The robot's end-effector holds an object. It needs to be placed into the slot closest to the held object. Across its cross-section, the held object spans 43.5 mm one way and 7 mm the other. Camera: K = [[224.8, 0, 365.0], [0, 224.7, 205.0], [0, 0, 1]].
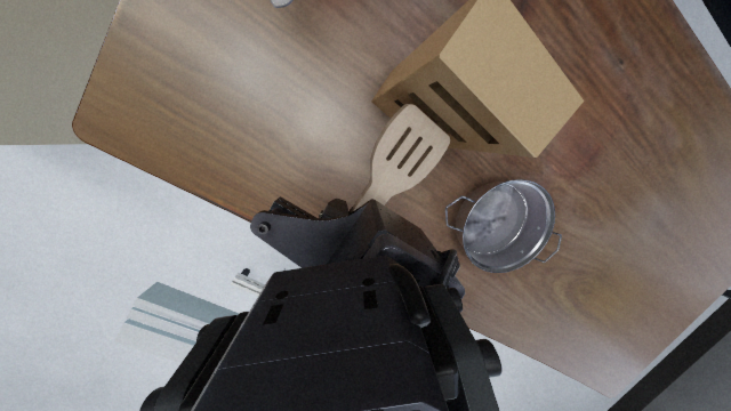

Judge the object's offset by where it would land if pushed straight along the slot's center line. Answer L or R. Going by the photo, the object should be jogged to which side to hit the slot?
R
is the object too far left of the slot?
yes
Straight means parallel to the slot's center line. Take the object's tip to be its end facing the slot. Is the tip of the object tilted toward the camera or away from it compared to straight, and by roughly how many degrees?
Toward the camera, 7°
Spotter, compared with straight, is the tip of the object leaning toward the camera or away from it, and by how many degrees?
Toward the camera, 7°
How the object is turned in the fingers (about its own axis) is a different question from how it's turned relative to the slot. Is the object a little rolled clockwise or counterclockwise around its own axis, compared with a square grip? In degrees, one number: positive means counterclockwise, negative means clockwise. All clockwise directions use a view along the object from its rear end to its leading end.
-13
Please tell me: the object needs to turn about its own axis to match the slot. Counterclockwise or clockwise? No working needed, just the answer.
counterclockwise
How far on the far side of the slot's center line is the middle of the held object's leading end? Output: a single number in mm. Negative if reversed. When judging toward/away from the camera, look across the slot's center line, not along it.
5.8
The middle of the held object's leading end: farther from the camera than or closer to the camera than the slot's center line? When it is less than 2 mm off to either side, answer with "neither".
farther
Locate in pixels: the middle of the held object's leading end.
(430, 120)
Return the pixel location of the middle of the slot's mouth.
(437, 119)
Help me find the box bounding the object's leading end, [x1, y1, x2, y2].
[408, 101, 452, 137]
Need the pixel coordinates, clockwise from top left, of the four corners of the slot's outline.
(407, 94), (413, 92), (467, 142), (458, 141)
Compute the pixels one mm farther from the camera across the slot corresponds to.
0.6
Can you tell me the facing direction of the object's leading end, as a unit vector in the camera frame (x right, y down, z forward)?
[0.57, -0.77, -0.27]
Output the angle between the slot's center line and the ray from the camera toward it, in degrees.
72
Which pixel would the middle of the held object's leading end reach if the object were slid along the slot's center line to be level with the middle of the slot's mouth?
(431, 118)
